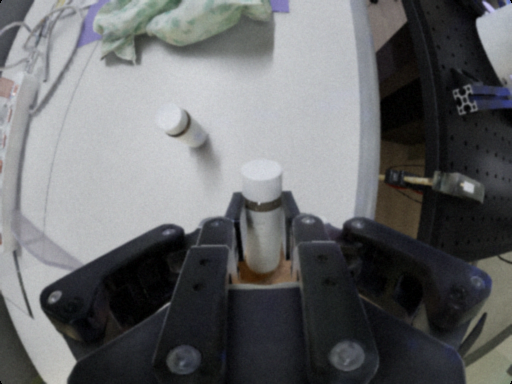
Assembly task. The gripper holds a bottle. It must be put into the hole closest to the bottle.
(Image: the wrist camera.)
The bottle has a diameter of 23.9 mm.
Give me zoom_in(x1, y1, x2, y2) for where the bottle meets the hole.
zoom_in(180, 130, 340, 290)
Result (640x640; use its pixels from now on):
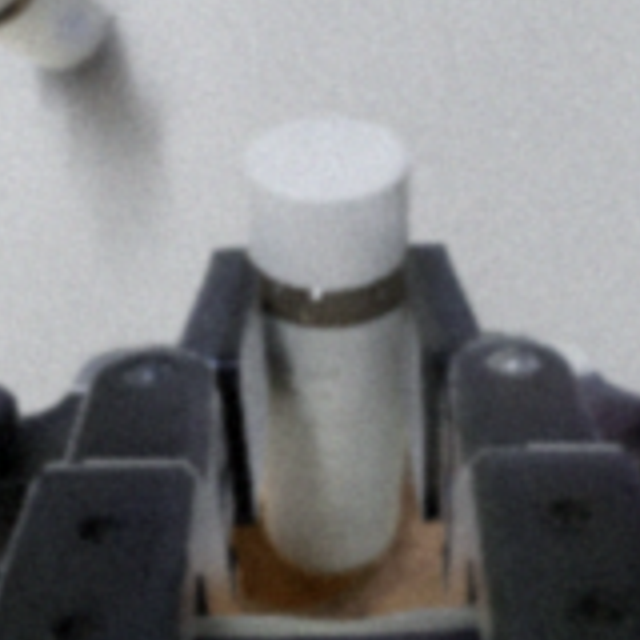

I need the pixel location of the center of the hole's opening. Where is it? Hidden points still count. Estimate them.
(289, 549)

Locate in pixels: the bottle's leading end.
(331, 527)

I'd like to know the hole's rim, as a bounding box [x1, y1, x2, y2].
[216, 496, 363, 608]

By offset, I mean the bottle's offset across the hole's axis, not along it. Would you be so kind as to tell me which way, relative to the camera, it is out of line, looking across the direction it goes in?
Away from the camera

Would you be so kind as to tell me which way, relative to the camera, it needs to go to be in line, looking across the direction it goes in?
Toward the camera

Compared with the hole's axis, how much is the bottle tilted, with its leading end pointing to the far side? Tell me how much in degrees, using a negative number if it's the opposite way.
5

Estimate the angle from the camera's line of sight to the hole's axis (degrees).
40

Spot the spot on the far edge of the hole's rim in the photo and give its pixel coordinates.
(292, 496)

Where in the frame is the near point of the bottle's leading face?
(331, 580)

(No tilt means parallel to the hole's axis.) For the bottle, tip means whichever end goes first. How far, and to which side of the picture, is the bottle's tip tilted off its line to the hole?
2° to the right

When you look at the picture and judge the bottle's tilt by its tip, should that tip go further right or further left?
The tip should go further left.
